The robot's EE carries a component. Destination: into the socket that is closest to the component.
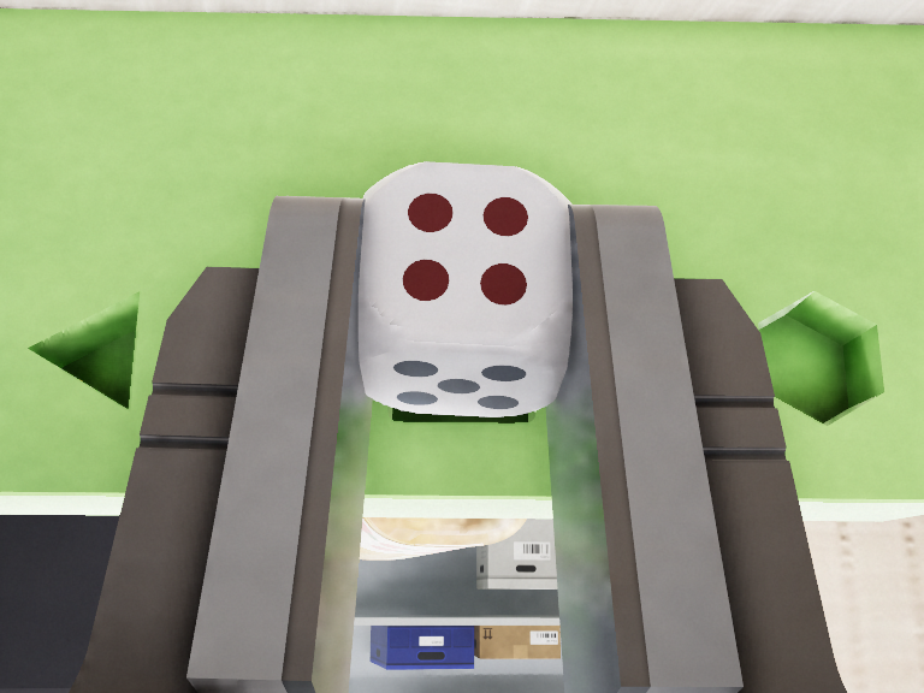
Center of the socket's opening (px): (462, 353)
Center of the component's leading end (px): (460, 335)
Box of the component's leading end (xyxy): [366, 256, 551, 420]
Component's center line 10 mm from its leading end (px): (463, 287)
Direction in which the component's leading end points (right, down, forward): [-0.03, 0.38, 0.92]
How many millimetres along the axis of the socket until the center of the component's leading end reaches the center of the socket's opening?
Can't tell exactly from nearly end-on: probably 21 to 33 mm. A side view would settle it.
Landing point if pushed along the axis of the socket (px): (456, 392)
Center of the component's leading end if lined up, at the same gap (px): (468, 285)
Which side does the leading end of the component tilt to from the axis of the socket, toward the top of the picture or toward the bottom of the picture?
Down
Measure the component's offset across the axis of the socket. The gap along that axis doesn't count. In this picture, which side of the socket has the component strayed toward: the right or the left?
It has strayed toward the left.
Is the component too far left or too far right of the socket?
left
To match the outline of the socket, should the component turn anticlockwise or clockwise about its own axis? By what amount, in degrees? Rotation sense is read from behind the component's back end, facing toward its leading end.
2° anticlockwise
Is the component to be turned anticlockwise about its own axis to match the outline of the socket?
Yes
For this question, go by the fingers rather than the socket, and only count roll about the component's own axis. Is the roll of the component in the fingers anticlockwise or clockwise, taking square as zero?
Clockwise
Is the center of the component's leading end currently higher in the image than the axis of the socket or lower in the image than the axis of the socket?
Lower
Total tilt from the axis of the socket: 8°
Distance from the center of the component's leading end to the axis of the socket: 4.8 mm
